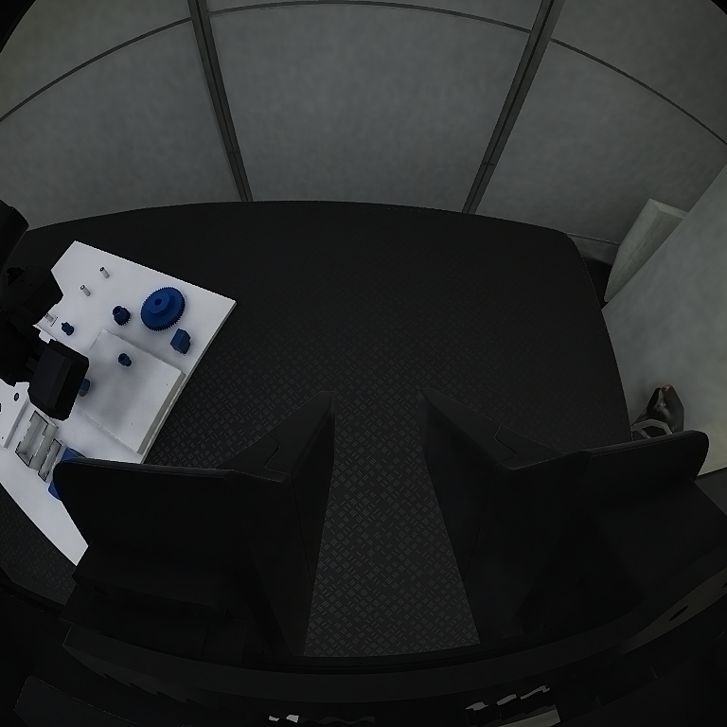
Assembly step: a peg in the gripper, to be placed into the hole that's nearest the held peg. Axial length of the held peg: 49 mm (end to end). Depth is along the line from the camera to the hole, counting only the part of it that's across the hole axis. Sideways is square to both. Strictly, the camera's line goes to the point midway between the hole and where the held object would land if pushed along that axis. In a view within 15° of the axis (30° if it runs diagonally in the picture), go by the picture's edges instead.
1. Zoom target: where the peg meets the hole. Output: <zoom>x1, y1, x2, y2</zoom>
<zoom>30, 340, 130, 440</zoom>
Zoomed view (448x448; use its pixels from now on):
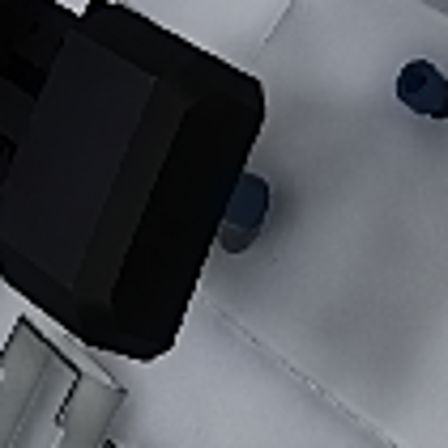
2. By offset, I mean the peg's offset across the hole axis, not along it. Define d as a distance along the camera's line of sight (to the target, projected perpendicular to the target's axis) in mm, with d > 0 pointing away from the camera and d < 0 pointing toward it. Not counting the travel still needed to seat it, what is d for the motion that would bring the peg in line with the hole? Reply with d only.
3.7
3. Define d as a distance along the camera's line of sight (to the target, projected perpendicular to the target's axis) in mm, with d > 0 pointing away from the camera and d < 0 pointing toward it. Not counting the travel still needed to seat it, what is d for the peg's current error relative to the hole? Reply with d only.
-3.7
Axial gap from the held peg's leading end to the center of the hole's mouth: 4.2 mm
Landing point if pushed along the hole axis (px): (258, 208)
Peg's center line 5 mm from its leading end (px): (239, 198)
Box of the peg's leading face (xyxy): [230, 174, 270, 231]
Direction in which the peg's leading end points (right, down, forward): [-0.01, 0.29, 0.96]
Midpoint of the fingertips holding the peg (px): (184, 177)
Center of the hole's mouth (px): (240, 224)
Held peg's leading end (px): (250, 203)
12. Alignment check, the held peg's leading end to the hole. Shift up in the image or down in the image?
Down
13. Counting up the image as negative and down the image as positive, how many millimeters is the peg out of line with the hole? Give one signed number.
-6.7 mm
